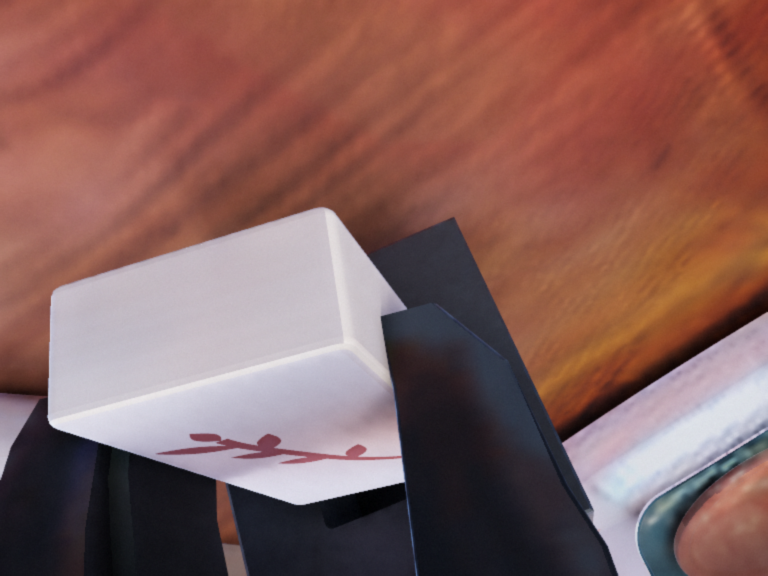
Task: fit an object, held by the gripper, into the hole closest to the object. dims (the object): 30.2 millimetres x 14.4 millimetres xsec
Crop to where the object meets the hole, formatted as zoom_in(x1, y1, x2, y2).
zoom_in(120, 126, 570, 576)
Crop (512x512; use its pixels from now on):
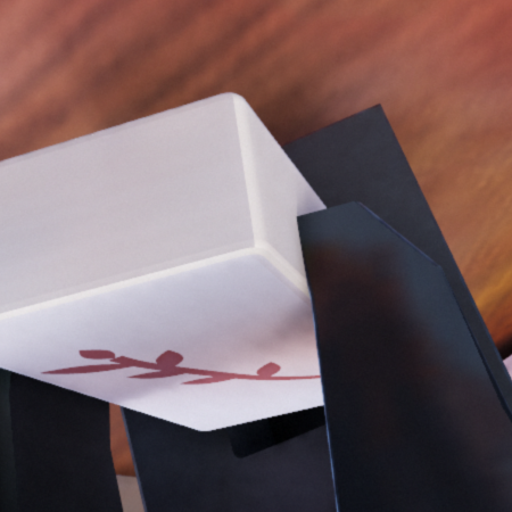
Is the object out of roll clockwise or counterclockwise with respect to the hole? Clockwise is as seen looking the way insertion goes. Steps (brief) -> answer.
Across its leading end, its midline runs from [287, 310] to [303, 411]
Matched to the hole, that would run from [278, 313] to [312, 408]
So it's rolled about 11° clockwise
So: clockwise
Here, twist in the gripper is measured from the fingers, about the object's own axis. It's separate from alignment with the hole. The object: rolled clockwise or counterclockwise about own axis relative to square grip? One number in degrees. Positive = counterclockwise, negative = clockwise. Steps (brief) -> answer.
Across its leading end, its midline runs from [287, 310] to [303, 411]
Square in the fingers, that would run from [287, 310] to [303, 411]
So it's rolled about 0°
So: 0
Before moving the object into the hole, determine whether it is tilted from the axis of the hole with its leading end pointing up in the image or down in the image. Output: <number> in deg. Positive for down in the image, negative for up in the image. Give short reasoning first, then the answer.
Leading end at [295, 359]
50 mm back along its center line: [131, 252]
If it were straight, that would be at [170, 212]
The difference has a component of 34.9 px down in the image
At about 10.19 px/mm, that's 34.9 / 10.19 = 3.4 mm
Its back end leans asin(3.4 / 50) = 4° that way, so its leading end points up in the image
So: -4
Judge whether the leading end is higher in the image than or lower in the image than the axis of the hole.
lower
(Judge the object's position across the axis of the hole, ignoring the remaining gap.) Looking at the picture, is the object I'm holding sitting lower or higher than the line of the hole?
lower
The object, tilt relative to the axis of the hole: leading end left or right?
right
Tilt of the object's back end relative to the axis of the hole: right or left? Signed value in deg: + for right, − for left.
-4
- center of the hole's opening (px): [319, 367]
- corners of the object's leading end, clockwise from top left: [190, 334], [388, 285], [410, 387], [201, 433]
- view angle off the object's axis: 20 degrees
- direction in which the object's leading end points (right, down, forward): [0.29, 0.37, 0.88]
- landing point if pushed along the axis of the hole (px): [309, 377]
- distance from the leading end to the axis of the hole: 2.0 mm
